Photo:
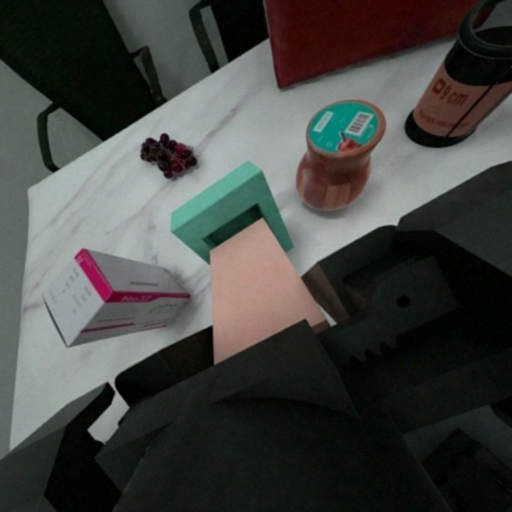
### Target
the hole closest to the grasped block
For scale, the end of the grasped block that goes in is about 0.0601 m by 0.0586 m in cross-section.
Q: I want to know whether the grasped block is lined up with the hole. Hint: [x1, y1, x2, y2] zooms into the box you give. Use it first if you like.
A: [120, 170, 320, 370]
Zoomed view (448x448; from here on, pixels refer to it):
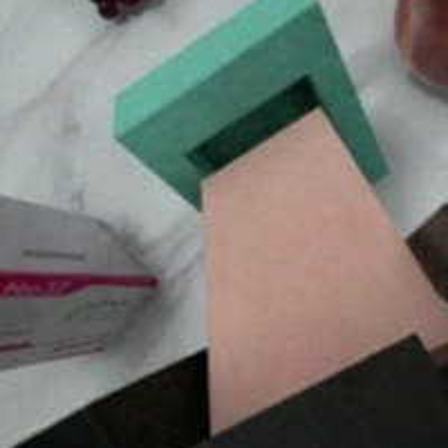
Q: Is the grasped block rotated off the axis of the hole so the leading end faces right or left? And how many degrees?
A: right, 5°
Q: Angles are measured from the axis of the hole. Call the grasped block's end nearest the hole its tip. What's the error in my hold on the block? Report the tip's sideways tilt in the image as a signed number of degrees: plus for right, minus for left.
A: 5°
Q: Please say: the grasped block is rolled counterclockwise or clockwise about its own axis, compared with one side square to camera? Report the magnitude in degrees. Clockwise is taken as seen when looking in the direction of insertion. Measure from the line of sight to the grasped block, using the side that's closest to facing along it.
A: counterclockwise, 15°
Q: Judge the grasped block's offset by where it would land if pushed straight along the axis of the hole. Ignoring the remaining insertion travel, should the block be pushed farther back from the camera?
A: No.
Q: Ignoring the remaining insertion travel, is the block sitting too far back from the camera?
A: Yes.
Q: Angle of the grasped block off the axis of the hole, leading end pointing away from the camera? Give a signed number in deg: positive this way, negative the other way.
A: 5
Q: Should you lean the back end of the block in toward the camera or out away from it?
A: away
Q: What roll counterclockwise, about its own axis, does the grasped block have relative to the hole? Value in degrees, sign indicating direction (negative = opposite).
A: 2
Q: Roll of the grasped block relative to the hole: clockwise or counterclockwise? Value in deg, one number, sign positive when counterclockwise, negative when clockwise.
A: 2
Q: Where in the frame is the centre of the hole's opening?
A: (280, 160)
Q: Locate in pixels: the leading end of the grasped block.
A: (293, 187)
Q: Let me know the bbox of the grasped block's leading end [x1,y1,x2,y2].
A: [200, 104, 372, 250]
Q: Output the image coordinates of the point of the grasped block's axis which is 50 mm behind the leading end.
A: (323, 269)
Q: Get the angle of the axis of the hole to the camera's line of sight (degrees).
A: 39°
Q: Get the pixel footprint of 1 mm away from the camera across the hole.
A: 1.7
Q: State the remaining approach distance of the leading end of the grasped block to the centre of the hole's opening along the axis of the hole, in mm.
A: 7 mm
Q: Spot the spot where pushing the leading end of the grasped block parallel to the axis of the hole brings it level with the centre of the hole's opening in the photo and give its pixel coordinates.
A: (288, 177)
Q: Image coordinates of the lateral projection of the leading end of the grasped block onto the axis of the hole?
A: (284, 169)
